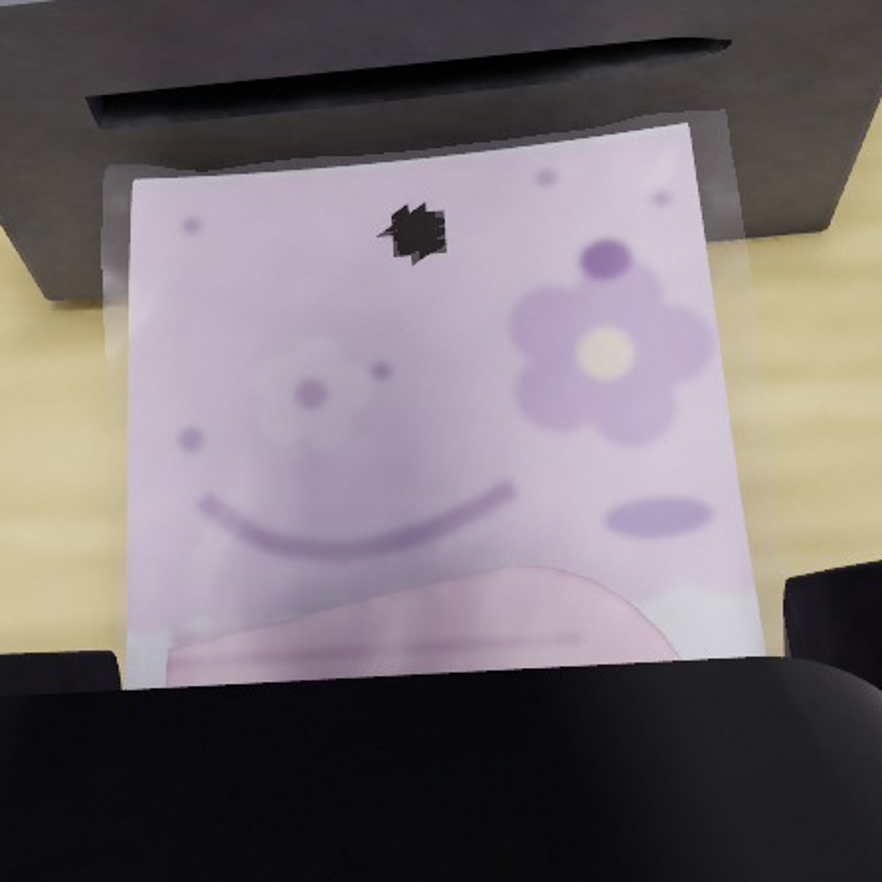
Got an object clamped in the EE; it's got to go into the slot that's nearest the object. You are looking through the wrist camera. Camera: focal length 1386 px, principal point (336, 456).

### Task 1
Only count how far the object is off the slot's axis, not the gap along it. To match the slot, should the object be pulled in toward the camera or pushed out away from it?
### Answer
Pulled in
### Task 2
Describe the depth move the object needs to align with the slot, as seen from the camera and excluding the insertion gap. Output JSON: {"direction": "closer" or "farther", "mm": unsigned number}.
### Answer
{"direction": "closer", "mm": 5}
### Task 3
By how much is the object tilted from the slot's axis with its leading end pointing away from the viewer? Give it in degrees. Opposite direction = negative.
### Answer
-1
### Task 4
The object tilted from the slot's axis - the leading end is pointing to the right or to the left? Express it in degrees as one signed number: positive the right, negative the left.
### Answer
0
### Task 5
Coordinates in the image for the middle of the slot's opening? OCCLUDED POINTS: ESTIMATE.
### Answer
(405, 82)
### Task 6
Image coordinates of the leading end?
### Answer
(410, 140)
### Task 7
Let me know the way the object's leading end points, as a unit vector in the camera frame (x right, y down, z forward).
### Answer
[-0.05, -0.93, 0.37]
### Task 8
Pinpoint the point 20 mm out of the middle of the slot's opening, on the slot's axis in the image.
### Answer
(417, 251)
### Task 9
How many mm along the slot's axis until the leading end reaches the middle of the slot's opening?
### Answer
4 mm
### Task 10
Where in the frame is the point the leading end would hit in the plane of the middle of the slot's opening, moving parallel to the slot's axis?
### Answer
(408, 111)
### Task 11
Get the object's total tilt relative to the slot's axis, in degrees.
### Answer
1 degree
